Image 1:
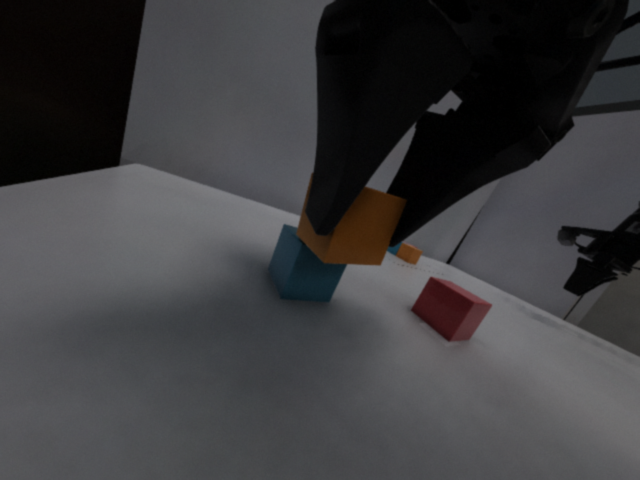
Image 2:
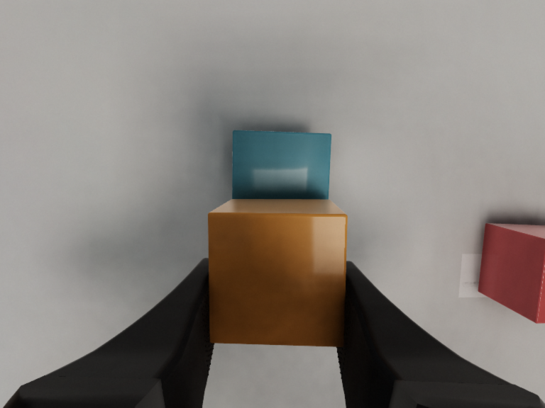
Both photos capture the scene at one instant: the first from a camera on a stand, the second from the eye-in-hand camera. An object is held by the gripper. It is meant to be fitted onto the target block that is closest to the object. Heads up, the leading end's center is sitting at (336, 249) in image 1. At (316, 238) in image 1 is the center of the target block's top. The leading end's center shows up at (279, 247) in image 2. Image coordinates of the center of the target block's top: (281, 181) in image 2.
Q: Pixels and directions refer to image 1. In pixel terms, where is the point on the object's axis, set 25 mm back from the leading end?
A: (348, 210)
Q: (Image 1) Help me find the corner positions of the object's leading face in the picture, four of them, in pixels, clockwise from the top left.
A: (295, 234), (344, 240), (381, 266), (323, 263)
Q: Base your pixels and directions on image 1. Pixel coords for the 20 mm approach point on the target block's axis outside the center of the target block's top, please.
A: (326, 213)
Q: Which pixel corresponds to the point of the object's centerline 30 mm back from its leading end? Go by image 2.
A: (277, 270)
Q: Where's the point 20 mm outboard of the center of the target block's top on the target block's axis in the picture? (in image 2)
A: (287, 183)
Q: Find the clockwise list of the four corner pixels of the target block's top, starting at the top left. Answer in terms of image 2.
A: (232, 129), (332, 132), (328, 230), (230, 229)
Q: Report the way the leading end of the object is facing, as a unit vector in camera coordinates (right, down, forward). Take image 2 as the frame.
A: [0.05, -0.12, 0.99]
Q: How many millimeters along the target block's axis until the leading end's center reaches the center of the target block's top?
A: 4 mm
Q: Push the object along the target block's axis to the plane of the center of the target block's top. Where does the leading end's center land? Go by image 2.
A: (278, 245)
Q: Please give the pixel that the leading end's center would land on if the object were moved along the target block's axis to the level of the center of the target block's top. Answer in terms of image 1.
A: (333, 254)
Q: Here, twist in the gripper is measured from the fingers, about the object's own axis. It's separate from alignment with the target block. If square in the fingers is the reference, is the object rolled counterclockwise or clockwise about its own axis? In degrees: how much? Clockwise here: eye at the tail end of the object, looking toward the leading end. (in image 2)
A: Counterclockwise, 1.2°
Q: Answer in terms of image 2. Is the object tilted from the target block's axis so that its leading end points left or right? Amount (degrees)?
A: Right, 7.5°
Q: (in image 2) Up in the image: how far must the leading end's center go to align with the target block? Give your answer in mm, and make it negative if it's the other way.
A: 27
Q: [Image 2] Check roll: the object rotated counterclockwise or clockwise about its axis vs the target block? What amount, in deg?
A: Counterclockwise, 1.0°
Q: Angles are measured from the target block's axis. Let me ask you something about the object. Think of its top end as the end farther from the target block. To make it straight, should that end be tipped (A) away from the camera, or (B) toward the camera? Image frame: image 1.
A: A
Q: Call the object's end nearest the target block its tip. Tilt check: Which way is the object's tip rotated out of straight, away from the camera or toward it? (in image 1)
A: The tip is rotated 4.7° away from the camera.
